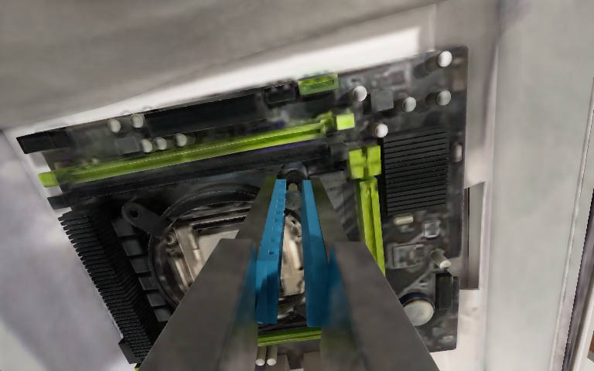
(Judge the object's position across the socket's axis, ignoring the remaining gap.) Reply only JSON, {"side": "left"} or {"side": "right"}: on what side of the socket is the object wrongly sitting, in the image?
{"side": "left"}
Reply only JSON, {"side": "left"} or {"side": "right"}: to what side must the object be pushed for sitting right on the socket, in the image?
{"side": "right"}
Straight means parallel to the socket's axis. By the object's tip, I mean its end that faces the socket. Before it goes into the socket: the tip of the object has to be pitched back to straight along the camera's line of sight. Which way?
Away from the lens
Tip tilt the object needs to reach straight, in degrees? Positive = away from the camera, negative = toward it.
+4°
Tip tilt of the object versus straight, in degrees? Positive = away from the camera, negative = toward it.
-4°
